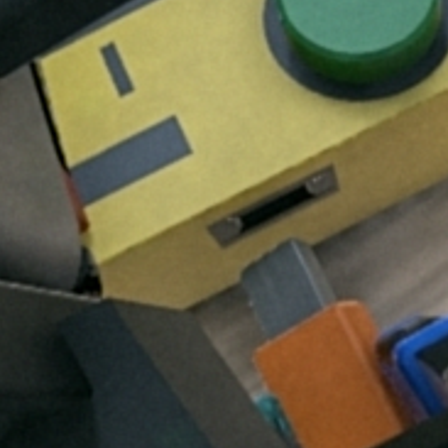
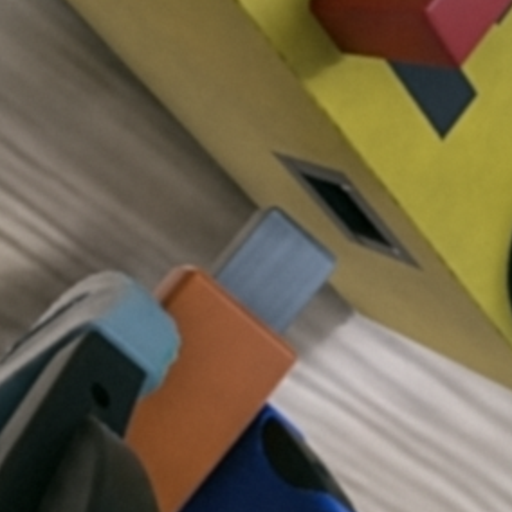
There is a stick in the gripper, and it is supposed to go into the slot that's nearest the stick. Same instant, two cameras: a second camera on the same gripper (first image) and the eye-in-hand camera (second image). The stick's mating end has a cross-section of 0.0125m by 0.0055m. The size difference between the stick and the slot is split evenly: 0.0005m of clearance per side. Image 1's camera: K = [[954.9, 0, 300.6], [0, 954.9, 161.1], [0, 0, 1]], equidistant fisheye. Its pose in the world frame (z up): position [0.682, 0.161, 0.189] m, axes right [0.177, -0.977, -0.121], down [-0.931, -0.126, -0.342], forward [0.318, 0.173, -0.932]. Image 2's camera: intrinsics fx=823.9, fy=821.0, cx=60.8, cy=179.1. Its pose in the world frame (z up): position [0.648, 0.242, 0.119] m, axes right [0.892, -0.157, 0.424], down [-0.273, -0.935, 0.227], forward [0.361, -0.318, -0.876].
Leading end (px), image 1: [270, 253]
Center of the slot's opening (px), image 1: [275, 208]
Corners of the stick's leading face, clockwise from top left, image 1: [235, 271], [289, 235], [305, 235], [252, 271]
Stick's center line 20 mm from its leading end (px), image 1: [320, 357]
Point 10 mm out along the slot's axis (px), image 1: [300, 257]
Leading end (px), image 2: [302, 230]
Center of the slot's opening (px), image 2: [346, 209]
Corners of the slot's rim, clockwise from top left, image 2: [302, 174], [340, 186], [390, 245], [351, 230]
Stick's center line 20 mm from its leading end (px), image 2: [213, 339]
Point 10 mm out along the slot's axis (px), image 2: [305, 263]
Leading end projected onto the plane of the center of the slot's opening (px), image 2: [331, 192]
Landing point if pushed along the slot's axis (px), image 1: [253, 219]
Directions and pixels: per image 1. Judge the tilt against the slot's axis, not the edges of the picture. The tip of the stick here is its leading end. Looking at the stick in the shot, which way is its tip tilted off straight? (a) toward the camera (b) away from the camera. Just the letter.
a
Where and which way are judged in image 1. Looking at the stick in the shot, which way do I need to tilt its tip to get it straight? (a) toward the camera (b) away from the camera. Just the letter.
b
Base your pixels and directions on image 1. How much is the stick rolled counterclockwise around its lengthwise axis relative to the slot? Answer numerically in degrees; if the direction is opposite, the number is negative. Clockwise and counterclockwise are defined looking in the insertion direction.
27
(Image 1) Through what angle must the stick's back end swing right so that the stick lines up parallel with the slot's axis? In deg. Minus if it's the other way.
1
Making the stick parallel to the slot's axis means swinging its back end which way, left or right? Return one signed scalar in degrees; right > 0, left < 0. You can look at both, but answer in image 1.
1
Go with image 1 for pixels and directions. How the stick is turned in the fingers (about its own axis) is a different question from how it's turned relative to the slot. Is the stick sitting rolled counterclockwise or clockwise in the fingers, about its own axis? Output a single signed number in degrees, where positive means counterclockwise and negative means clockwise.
14
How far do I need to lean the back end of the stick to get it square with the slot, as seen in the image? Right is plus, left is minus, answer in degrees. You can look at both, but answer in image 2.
2°
